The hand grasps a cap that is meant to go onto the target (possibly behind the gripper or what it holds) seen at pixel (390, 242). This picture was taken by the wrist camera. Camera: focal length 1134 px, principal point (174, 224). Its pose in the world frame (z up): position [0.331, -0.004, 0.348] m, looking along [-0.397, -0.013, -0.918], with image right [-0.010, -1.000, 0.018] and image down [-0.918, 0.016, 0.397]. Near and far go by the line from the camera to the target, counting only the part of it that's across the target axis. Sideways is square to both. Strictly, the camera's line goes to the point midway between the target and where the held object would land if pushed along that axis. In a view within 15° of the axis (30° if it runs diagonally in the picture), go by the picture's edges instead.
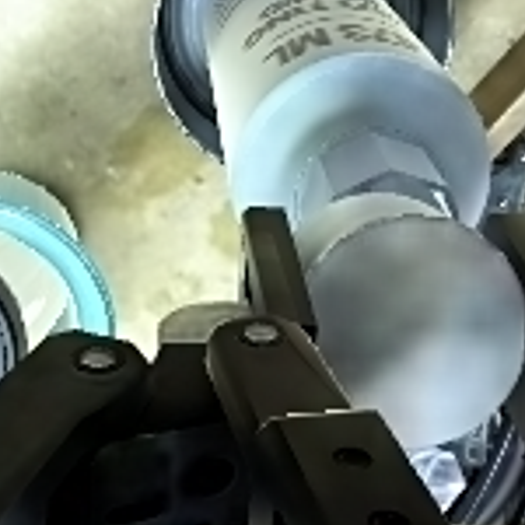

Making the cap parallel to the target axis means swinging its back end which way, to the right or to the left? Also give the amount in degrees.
7° left
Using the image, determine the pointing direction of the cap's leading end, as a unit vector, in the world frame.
[-0.26, 0.01, -0.97]
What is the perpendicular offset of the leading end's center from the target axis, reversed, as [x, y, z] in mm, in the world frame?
[-0.7, -6.8, 0.0]
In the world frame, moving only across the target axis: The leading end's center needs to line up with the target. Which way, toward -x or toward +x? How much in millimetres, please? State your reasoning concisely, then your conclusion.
Move to the right ≈ 5.9 mm, along [0.41, -0.91, 0.00]
Move away from the viewer ≈ 3.4 mm, along [-0.91, -0.41, 0.00]
x: 5.9 × 0.41 + 3.4 × -0.91 = -0.7 mm
Answer: 0.7 mm -x
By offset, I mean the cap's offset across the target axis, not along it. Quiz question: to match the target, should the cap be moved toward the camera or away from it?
Away from it
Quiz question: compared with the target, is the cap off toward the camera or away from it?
Toward it
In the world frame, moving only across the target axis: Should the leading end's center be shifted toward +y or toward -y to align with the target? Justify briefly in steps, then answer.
Move to the right ≈ 5.9 mm, along [0.41, -0.91, 0.00]
Move away from the viewer ≈ 3.4 mm, along [-0.91, -0.41, 0.00]
y: 5.9 × -0.91 + 3.4 × -0.41 = -6.8 mm
Answer: -y
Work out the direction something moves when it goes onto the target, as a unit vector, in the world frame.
[0.00, 0.00, -1.00]
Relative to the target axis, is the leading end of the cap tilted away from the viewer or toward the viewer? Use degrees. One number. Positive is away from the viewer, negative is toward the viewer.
14
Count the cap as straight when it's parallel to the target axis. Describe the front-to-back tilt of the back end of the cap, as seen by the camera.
Leaning toward the camera
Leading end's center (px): (374, 295)
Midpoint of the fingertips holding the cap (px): (376, 266)
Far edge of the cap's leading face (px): (416, 386)
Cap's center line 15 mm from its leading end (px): (394, 317)
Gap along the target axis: 21.4 mm
